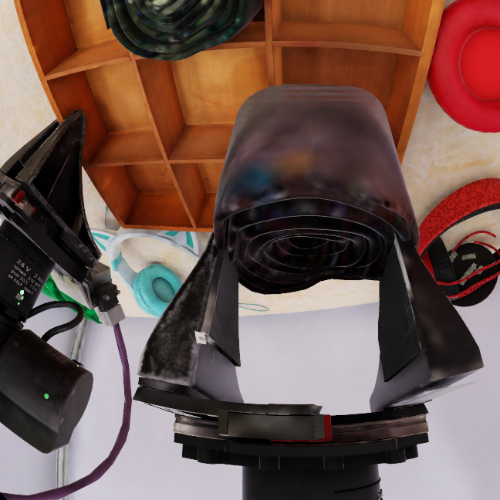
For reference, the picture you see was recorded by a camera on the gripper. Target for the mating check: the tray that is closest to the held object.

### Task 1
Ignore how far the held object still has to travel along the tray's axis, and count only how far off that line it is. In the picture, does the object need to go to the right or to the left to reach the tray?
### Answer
It needs to go to the right.

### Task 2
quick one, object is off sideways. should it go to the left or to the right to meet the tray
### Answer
to the right

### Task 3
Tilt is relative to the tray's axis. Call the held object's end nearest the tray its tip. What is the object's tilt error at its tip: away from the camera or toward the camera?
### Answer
The tip is off by 5° toward the camera.

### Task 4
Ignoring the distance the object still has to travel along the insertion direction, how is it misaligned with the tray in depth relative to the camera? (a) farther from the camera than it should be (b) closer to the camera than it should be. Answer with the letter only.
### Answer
a

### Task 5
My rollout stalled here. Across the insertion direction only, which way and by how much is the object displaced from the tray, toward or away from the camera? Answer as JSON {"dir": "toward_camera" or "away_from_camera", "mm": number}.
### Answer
{"dir": "away_from_camera", "mm": 6.0}
